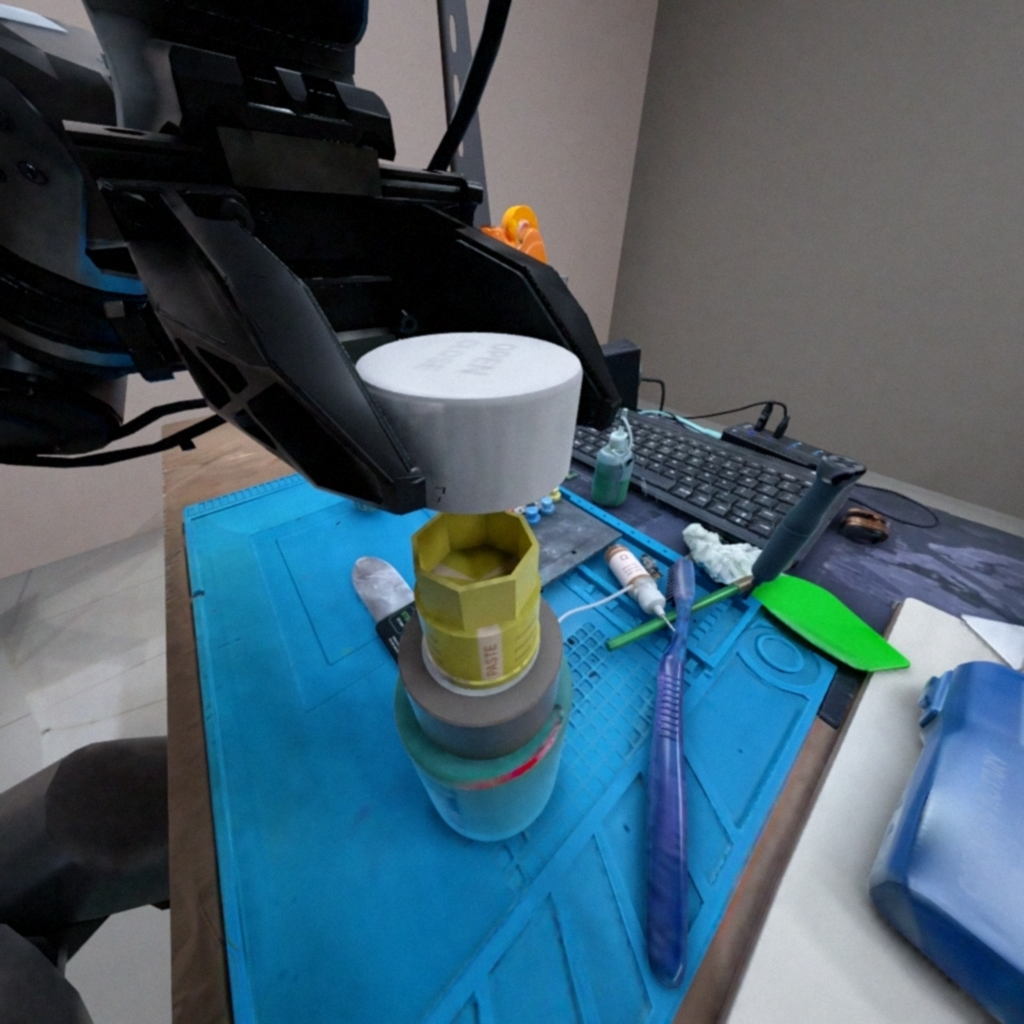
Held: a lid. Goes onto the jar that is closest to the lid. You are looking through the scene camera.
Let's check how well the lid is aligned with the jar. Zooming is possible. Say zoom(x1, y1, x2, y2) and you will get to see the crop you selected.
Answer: zoom(240, 230, 650, 640)
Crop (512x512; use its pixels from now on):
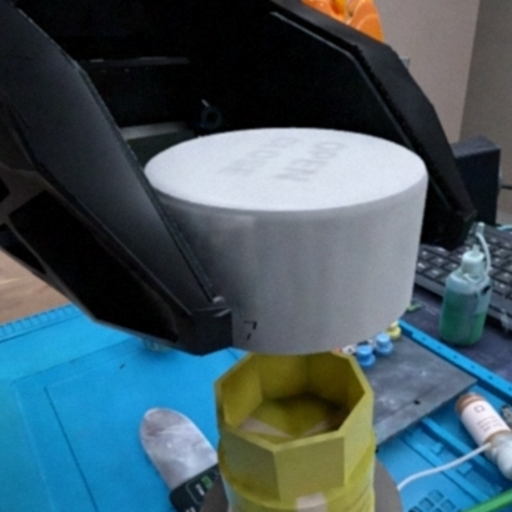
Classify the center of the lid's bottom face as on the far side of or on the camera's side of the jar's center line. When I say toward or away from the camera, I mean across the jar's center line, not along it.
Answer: camera's side
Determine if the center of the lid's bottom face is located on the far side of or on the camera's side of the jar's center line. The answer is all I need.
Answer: camera's side
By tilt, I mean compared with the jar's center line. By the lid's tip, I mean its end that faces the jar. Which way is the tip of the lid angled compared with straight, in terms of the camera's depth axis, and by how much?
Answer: Away from the camera, 2°
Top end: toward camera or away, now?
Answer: toward
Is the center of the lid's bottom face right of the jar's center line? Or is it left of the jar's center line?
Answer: right
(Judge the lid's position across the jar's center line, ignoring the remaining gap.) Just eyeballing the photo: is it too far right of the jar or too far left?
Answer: It's too far right.
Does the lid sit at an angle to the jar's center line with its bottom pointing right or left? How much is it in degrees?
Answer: 1 degree left
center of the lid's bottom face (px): (295, 281)
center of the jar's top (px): (292, 387)
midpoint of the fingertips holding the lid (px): (366, 276)
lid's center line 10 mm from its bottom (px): (291, 216)
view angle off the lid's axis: 61 degrees
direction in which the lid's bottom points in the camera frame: [-0.02, 0.78, 0.63]
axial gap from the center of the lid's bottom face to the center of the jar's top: 2.37 cm
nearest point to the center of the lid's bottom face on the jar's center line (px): (281, 273)
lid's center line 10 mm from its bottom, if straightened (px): (290, 215)
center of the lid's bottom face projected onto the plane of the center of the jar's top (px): (304, 397)
